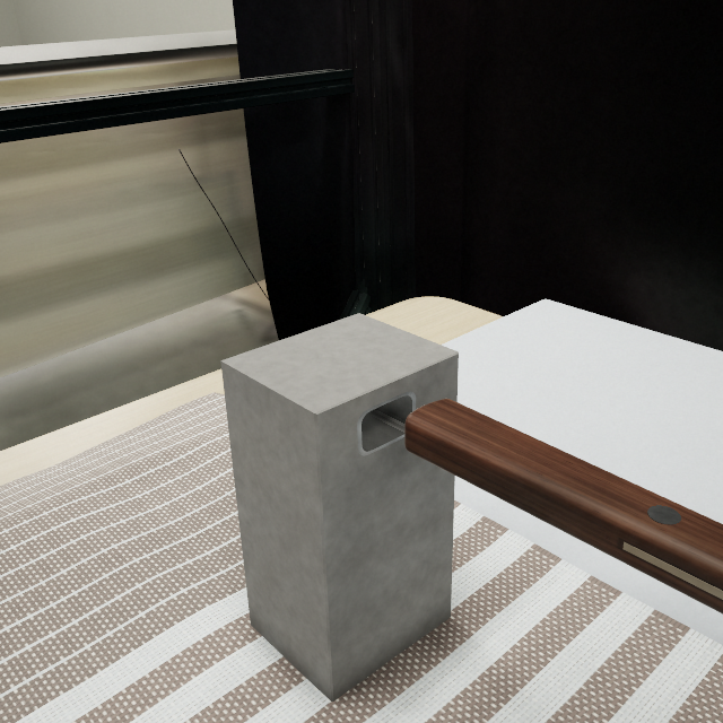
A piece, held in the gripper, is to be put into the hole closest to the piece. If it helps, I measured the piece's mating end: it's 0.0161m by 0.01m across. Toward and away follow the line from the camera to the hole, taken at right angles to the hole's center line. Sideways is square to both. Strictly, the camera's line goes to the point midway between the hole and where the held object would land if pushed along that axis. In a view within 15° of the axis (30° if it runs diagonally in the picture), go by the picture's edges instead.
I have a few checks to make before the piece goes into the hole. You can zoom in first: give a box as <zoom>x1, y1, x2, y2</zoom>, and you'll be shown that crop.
<zoom>260, 240, 630, 610</zoom>
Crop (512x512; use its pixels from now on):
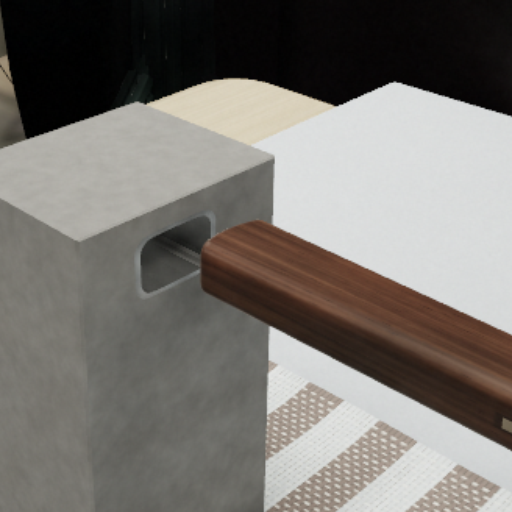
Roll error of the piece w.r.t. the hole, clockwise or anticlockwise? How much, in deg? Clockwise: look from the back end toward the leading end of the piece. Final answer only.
Clockwise, 1.3°
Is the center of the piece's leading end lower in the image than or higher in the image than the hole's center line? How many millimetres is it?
Higher, 4.2 mm
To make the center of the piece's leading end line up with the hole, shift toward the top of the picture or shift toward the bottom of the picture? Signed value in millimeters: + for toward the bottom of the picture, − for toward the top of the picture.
4.2
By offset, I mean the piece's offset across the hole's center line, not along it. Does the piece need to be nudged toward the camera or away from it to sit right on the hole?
Away from it
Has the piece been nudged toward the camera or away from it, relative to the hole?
Toward it
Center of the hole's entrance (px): (176, 253)
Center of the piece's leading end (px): (224, 251)
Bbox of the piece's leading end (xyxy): [193, 217, 254, 285]
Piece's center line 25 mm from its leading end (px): (338, 307)
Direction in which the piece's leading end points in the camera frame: [-0.66, -0.30, 0.69]
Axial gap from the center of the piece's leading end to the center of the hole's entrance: 11.8 mm
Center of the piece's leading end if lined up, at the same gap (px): (222, 277)
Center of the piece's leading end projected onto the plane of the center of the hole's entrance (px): (178, 228)
